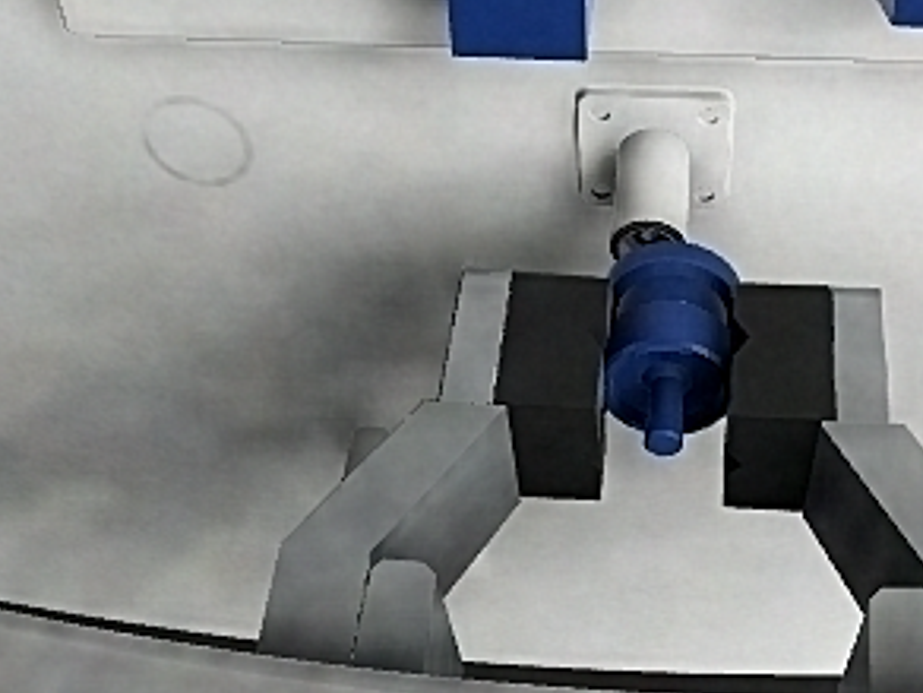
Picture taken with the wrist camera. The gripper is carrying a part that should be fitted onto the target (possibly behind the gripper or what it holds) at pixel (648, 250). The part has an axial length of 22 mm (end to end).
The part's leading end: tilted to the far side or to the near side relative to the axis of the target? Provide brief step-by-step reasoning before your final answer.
If it were straight, the part would be seen about 48° from end-on
It's seen about 41° from end-on
Its tail end leans 48 - 41 = 7° to the near side, so its leading end points to the far side
Final answer: Far side
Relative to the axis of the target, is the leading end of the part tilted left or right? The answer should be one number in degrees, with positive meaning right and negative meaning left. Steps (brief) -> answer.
Leading end at (673, 291)
20 mm back along its center line: (664, 429)
If it were straight, that would be at (667, 446)
The difference has a component of 4.5 px left
At about 10.53 px/mm, that's 4.5 / 10.53 = 0.4 mm
Its tail end leans asin(0.4 / 20) = 1° that way, so its leading end points right
Final answer: +1
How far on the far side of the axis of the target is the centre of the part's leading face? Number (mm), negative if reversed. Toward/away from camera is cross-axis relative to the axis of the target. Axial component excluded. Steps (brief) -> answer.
Leading end at (673, 291), target at (648, 250)
Gap along the axis ≈ 5.9 mm
Pushed straight on, it lands at (674, 251)
Its miss has a component of 1.1 px to the near side
Scale that way ≈ 6.29 px/mm
Offset = 1.1 / 6.29 = 0.2 mm
Final answer: -0.2
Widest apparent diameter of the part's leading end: 138 px
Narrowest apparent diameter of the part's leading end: 104 px
